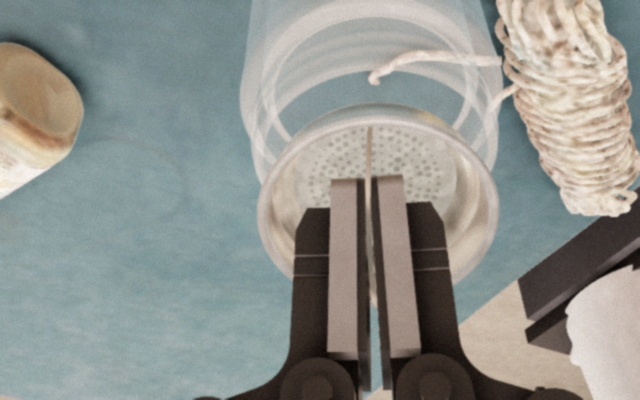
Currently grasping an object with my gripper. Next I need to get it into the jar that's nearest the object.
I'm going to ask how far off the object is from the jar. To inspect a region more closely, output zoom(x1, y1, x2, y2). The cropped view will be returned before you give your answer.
zoom(160, 0, 540, 380)
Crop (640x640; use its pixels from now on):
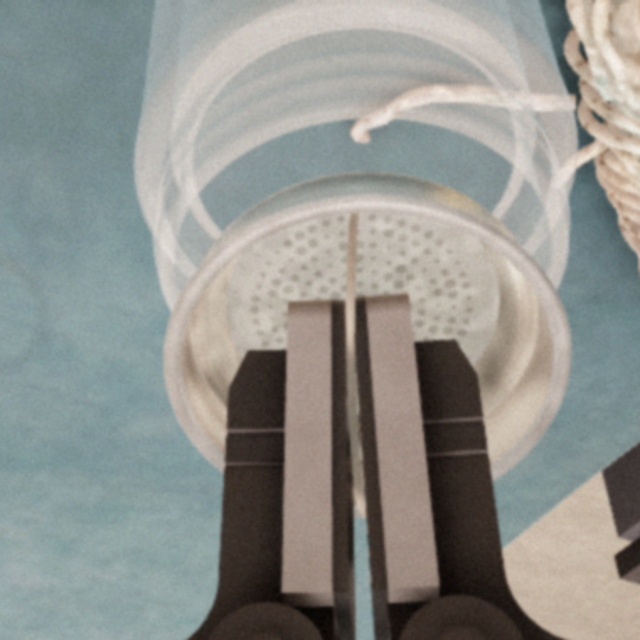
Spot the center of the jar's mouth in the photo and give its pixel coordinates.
(361, 273)
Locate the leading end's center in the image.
(361, 308)
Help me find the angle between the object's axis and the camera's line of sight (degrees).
35
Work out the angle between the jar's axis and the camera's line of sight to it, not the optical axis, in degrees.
45
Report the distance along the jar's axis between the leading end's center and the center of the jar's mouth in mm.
6.3 mm
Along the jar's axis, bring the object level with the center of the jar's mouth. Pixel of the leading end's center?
(358, 276)
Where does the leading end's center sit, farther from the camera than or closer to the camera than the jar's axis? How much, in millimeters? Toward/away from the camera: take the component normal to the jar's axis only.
0.6 mm farther
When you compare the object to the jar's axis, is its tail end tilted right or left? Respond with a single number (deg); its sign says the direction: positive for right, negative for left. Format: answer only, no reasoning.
-1
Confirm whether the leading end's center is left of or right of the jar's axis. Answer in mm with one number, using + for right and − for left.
-0.4
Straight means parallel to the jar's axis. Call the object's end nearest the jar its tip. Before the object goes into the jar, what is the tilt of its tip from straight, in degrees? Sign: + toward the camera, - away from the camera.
-12°
